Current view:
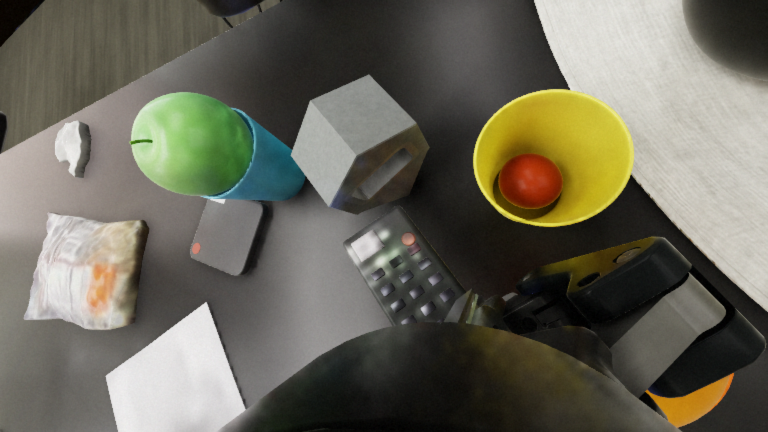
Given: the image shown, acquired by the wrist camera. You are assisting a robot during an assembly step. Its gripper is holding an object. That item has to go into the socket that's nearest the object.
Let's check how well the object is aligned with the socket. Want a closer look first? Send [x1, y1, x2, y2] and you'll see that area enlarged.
[190, 70, 450, 330]
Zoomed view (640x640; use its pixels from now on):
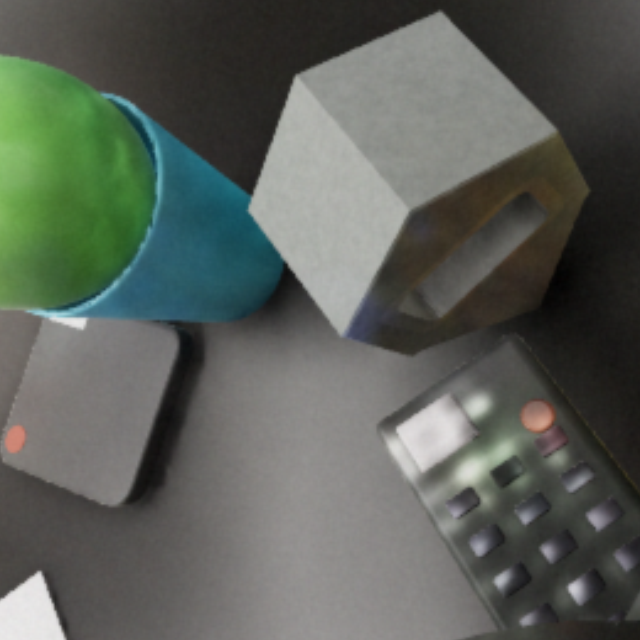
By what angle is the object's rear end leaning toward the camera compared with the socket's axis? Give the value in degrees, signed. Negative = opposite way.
6
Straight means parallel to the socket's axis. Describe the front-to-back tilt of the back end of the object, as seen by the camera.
Leaning toward the camera
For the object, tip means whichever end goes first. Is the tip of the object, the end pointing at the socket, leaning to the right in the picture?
Yes
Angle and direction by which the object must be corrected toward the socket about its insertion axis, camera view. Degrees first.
14° counterclockwise
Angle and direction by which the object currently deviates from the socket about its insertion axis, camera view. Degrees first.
14° clockwise
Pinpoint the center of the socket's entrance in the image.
(475, 260)
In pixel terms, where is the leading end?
(452, 387)
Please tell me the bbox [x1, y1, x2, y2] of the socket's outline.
[397, 192, 548, 320]
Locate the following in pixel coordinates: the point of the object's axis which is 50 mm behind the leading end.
(561, 544)
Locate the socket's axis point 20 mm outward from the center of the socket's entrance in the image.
(519, 311)
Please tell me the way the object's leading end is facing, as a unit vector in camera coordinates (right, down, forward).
[-0.54, -0.74, 0.40]
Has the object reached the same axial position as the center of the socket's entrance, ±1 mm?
No
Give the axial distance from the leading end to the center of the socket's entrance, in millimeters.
25.3 mm
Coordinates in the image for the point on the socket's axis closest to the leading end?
(531, 325)
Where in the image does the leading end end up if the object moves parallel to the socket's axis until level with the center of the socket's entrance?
(399, 319)
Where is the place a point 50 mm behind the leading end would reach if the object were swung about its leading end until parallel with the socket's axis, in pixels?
(571, 538)
